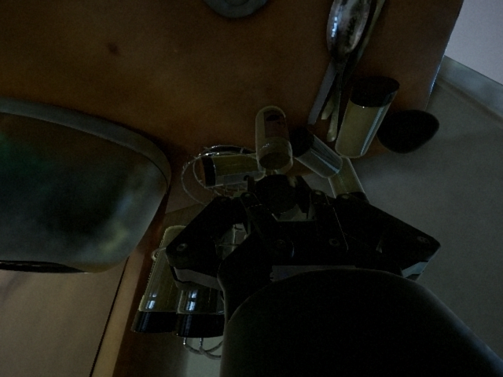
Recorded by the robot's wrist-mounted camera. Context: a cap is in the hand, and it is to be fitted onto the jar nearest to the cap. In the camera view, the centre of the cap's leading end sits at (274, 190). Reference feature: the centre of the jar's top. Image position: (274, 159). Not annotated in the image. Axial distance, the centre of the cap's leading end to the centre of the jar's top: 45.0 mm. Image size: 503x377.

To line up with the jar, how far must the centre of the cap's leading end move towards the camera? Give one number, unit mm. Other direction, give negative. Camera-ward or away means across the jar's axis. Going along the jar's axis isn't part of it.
-2
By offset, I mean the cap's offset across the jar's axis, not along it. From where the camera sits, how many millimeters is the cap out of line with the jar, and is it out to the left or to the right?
3 mm, to the left
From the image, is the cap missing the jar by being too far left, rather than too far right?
Yes
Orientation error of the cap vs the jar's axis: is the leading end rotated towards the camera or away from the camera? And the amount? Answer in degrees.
away, 10°
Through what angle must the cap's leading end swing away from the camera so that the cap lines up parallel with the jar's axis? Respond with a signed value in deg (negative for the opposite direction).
-10
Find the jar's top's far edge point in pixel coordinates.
(275, 169)
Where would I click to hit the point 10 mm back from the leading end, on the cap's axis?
(276, 198)
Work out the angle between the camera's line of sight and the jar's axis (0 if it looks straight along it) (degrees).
46°
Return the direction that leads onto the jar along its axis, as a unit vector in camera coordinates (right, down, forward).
[0.00, -0.82, 0.57]
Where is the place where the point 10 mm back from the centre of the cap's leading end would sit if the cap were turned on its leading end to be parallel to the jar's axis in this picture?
(275, 199)
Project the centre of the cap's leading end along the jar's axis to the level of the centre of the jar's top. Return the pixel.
(271, 158)
